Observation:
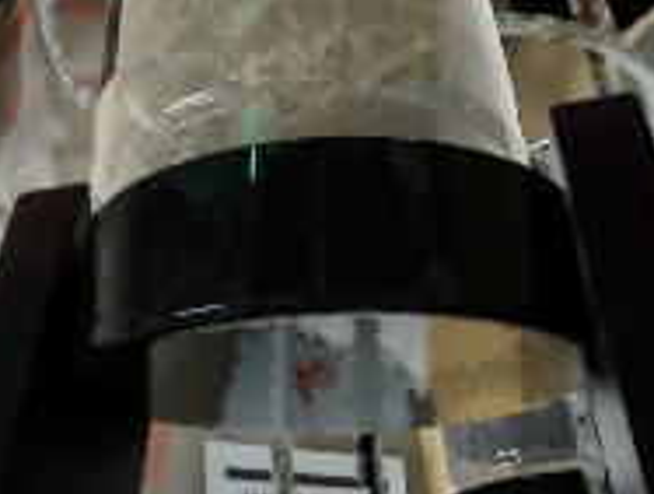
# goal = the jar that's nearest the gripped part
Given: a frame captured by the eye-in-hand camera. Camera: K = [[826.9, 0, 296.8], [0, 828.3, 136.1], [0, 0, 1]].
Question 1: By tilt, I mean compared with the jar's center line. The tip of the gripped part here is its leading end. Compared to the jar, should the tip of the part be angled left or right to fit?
Left.

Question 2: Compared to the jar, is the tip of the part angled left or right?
Right.
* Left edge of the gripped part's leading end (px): [95, 261]
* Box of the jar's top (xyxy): [91, 84, 530, 309]

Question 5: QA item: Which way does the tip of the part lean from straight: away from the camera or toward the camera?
The tip leans 6° toward the camera.

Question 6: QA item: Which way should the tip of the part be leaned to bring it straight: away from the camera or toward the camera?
The tip should be leaned 6° away from the camera.

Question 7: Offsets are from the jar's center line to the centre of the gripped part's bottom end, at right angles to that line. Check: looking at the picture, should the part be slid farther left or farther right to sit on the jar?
Farther left
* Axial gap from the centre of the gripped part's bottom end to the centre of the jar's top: 0.4 cm
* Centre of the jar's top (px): [311, 220]
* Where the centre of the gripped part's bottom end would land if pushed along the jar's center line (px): [328, 219]
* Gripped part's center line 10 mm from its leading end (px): [336, 358]
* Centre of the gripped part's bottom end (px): [331, 252]
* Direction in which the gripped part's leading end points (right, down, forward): [-0.02, -0.87, 0.49]
